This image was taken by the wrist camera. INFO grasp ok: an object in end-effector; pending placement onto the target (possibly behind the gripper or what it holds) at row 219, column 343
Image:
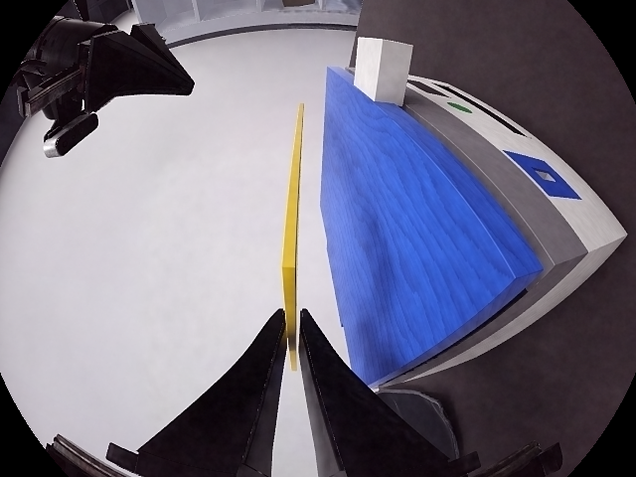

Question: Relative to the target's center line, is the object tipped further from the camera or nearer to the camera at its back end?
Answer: further
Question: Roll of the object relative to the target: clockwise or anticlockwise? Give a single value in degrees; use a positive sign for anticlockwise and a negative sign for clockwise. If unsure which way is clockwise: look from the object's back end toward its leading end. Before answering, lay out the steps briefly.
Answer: Across its leading end, its midline runs from (297, 276) to (301, 138)
Matched to the target, that would run from (297, 274) to (301, 140)
So it's rolled about 2° anticlockwise
Final answer: 2
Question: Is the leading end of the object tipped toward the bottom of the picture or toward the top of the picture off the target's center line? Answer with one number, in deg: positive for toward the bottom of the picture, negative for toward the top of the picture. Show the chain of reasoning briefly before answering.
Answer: Leading end at (298, 224)
10 mm back along its center line: (281, 224)
If it were straight, that would be at (281, 226)
The difference has a component of 1.6 px toward the top of the picture
At about 1.73 px/mm, that's 1.6 / 1.73 = 0.9 mm
Its back end leans asin(0.9 / 10) = 5° that way, so its leading end points toward the bottom of the picture
Final answer: 5
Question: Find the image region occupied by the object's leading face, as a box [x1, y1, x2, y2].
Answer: [295, 103, 303, 371]
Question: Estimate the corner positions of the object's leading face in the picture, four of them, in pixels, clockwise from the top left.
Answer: (303, 103), (296, 371), (295, 267), (299, 215)
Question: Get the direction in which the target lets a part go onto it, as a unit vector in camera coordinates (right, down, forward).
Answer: [0.99, -0.07, 0.11]
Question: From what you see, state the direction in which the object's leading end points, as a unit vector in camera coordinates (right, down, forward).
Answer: [1.00, 0.03, 0.08]
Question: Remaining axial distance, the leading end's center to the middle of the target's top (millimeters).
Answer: 26.8 mm
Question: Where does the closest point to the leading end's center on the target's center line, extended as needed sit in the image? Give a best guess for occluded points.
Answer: (298, 221)
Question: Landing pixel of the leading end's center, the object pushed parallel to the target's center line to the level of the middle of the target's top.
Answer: (343, 222)
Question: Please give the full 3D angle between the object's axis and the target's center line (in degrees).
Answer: 6°
